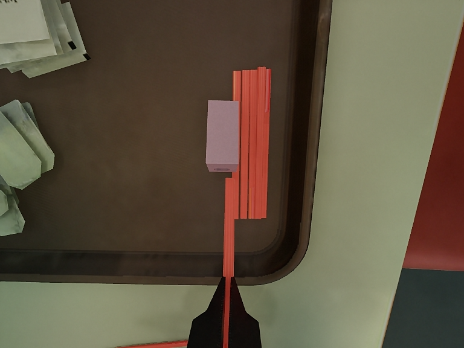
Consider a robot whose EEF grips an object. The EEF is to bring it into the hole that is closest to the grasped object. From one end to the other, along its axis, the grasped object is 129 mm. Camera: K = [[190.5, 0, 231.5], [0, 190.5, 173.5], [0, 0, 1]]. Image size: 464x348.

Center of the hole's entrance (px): (221,169)
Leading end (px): (230,178)
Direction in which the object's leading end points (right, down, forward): [0.01, -0.95, 0.33]
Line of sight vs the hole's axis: 77°
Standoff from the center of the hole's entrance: 5.0 mm
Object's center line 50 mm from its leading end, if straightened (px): (229,252)
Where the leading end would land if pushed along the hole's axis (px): (230,171)
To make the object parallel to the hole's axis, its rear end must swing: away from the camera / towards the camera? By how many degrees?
Away, 7°
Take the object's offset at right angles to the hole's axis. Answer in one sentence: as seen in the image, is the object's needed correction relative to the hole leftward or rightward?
Its needed correction is leftward.
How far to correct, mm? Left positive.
6.0 mm
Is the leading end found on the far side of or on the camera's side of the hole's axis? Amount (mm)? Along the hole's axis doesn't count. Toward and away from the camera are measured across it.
Unclear from this view: somewhere between 4.0 mm to the far side and 17.0 mm to the far side. I'd look again from closer, or from another side.
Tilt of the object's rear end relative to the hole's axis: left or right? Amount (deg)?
Left, 1°
